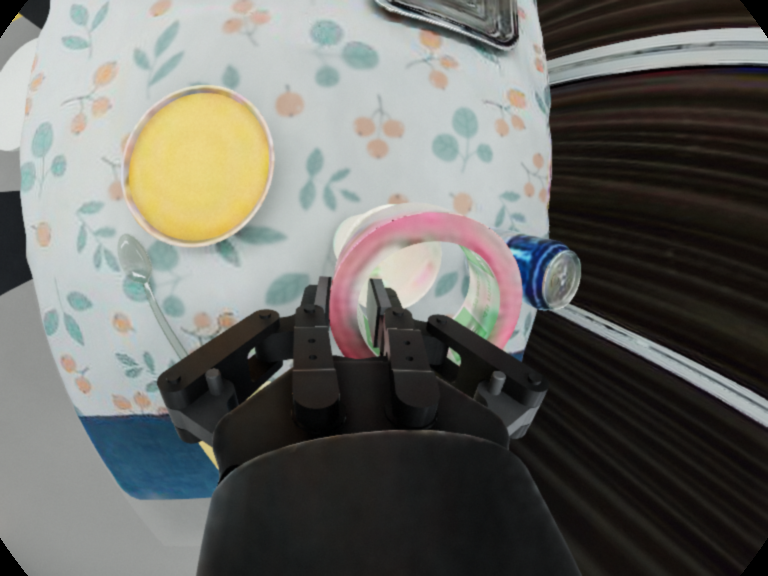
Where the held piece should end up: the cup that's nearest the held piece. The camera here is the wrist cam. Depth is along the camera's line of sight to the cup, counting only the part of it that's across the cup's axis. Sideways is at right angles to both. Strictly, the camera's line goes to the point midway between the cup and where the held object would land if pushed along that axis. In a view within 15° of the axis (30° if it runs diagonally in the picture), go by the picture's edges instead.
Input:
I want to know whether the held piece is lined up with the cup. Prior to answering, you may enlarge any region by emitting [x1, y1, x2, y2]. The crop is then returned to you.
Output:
[300, 190, 540, 430]
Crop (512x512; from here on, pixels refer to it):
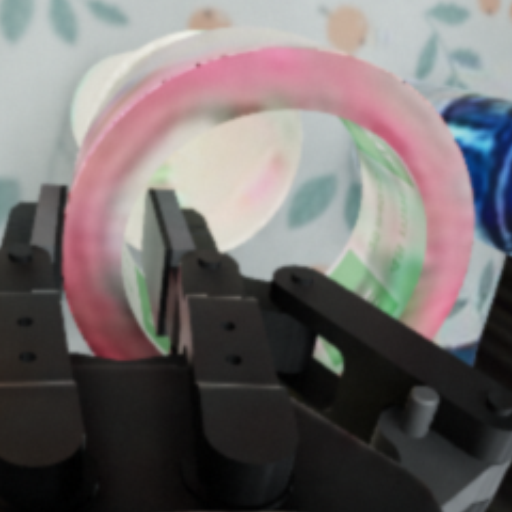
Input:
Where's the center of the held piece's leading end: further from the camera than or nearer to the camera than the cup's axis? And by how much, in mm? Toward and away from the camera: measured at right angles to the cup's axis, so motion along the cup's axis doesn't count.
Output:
Further, 10.8 mm
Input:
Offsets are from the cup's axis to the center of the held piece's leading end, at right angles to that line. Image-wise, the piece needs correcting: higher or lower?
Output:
Higher
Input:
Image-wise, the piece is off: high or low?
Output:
Low
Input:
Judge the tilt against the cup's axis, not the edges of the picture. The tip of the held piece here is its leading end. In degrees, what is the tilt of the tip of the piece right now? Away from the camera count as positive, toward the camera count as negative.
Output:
+10°
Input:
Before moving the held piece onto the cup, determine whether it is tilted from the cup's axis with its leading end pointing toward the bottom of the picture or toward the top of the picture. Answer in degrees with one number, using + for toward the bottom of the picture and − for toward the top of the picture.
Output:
-10
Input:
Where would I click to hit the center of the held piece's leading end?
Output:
[243, 201]
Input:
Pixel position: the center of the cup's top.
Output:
[200, 148]
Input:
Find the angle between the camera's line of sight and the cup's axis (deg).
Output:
25°
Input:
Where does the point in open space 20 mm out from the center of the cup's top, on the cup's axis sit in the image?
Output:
[226, 162]
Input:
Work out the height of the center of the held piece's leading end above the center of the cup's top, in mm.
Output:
22.6 mm
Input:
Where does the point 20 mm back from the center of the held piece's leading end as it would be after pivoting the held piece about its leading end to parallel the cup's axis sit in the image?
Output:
[275, 221]
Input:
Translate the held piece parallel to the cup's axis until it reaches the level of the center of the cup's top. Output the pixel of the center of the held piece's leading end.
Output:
[214, 183]
